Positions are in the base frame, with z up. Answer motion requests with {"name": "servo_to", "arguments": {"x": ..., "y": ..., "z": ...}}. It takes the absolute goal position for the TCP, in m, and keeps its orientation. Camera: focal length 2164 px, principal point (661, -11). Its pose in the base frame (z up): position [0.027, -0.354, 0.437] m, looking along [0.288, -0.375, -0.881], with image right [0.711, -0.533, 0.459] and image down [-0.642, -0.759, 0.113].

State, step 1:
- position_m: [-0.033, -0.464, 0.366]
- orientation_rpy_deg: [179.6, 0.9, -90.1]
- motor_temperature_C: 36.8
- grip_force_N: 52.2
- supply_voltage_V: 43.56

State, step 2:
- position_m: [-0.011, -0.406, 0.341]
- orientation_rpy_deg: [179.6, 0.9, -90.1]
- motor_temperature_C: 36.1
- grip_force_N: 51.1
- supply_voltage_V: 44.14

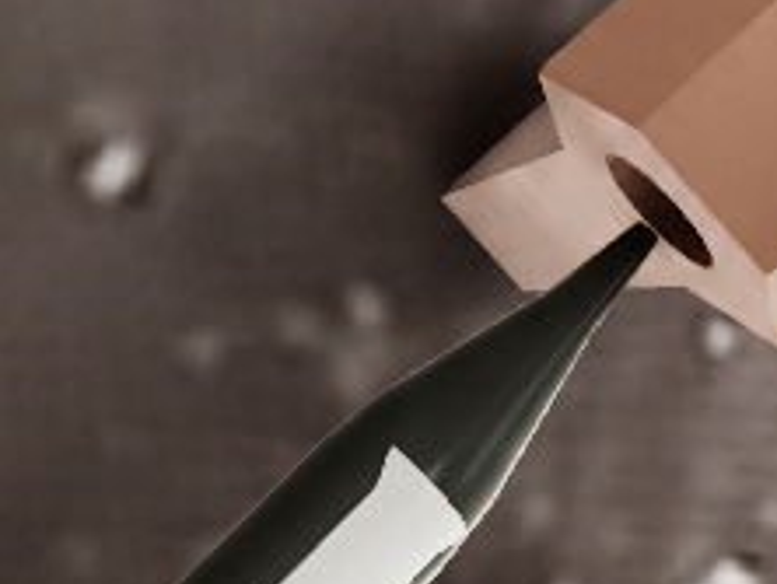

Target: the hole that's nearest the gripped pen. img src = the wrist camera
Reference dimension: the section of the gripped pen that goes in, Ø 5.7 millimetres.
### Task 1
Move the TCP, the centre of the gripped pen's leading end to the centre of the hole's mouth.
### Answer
{"name": "servo_to", "arguments": {"x": -0.010, "y": -0.405, "z": 0.343}}
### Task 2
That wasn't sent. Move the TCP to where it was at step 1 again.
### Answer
{"name": "servo_to", "arguments": {"x": -0.033, "y": -0.464, "z": 0.366}}
